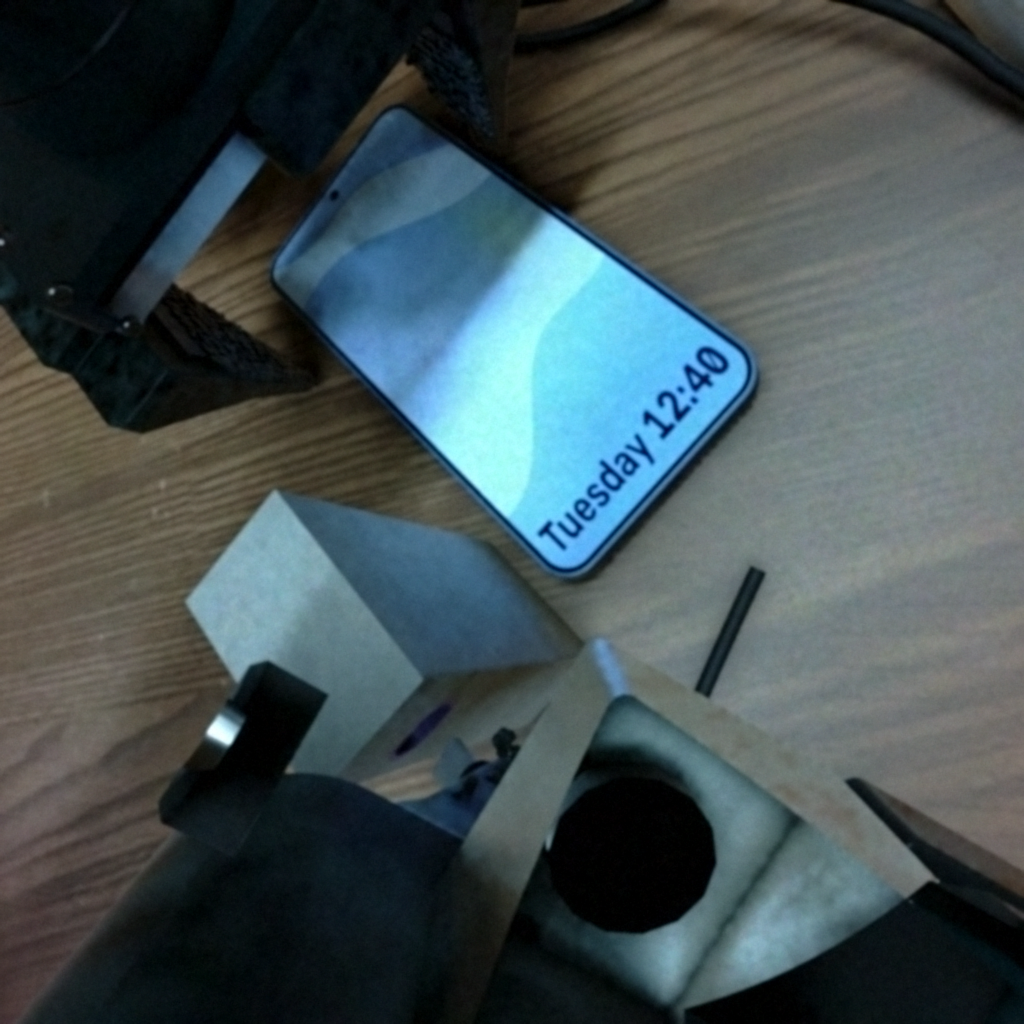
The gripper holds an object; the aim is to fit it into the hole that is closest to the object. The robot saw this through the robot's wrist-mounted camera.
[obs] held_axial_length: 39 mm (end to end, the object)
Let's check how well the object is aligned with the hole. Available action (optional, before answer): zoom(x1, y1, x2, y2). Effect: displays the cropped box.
zoom(350, 670, 480, 800)
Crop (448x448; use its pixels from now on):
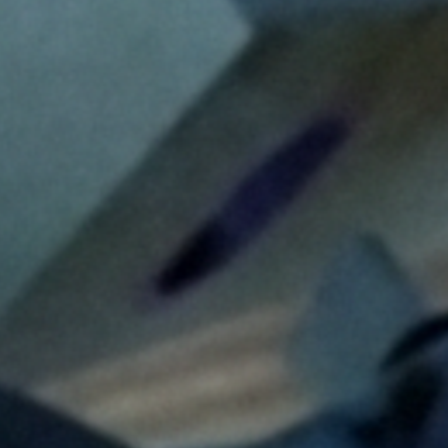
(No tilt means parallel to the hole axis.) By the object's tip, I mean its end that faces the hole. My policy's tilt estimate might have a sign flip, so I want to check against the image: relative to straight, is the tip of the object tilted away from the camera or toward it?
The tip is tilted away from the camera.
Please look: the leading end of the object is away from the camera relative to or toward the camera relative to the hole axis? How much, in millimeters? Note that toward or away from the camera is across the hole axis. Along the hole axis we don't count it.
away, 0.4 mm
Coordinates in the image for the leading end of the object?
[328, 296]
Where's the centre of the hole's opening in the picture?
[252, 206]
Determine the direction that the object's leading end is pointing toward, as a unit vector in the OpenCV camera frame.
[-0.55, -0.41, 0.73]
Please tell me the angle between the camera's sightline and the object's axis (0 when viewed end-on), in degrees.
53°
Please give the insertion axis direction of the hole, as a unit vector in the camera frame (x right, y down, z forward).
[-0.64, -0.66, 0.39]
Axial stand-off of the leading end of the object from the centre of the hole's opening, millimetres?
6.0 mm
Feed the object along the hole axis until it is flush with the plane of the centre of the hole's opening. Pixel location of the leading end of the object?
[258, 204]
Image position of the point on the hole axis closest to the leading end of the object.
[322, 299]
